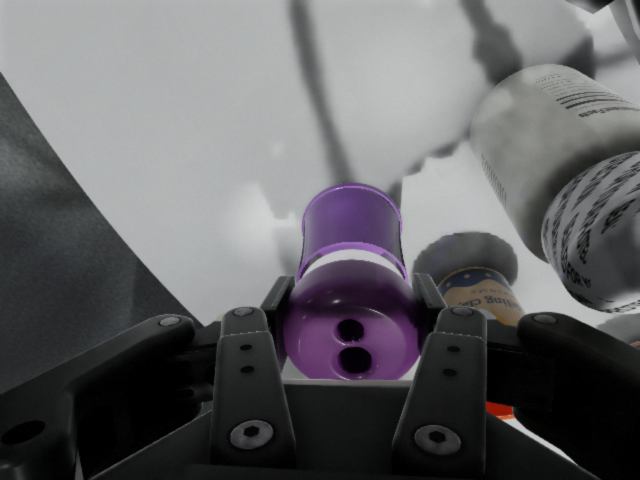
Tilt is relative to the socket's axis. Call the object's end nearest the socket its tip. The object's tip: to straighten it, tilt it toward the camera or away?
Toward, by 9°.
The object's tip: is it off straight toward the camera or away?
Away, by 9°.
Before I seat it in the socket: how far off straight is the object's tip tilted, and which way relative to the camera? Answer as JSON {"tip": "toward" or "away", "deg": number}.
{"tip": "away", "deg": 9}
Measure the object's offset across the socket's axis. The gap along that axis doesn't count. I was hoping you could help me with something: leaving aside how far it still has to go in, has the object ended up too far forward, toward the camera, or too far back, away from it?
forward
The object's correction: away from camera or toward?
Away from the camera.
